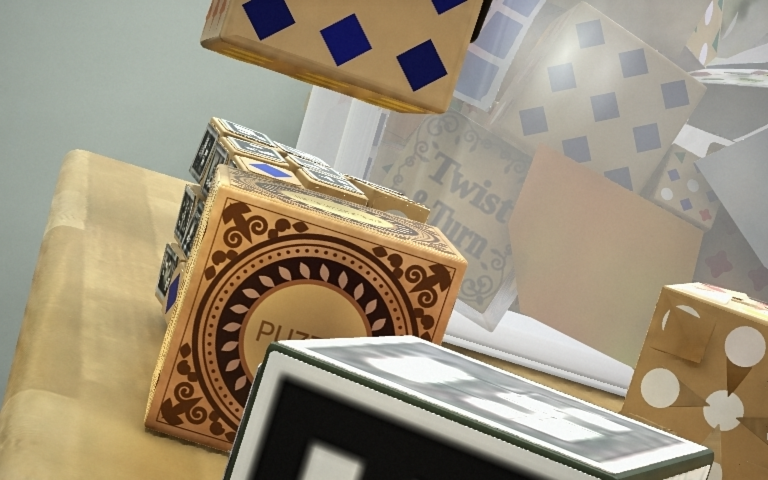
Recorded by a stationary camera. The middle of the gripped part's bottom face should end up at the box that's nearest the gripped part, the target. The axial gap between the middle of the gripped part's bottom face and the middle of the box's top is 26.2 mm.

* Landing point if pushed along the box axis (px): x=283, y=184
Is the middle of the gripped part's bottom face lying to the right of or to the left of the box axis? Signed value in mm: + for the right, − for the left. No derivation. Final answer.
-13.7
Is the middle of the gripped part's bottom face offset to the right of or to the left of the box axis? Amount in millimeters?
Left, 13.7 mm
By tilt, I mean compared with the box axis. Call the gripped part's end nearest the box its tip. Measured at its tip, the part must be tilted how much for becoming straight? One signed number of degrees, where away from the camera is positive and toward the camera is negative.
+5°
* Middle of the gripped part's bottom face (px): x=316, y=80
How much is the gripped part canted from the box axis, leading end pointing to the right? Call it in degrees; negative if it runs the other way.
0
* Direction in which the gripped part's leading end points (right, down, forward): [-0.31, 0.95, 0.01]
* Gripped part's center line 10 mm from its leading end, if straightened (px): x=328, y=41
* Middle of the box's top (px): x=337, y=207
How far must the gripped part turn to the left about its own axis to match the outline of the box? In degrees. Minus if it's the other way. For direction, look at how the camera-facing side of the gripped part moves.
4
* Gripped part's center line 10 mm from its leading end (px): x=329, y=41
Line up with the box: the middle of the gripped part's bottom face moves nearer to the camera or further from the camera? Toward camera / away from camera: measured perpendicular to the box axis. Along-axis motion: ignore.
Nearer
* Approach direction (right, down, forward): [-0.30, 0.95, 0.10]
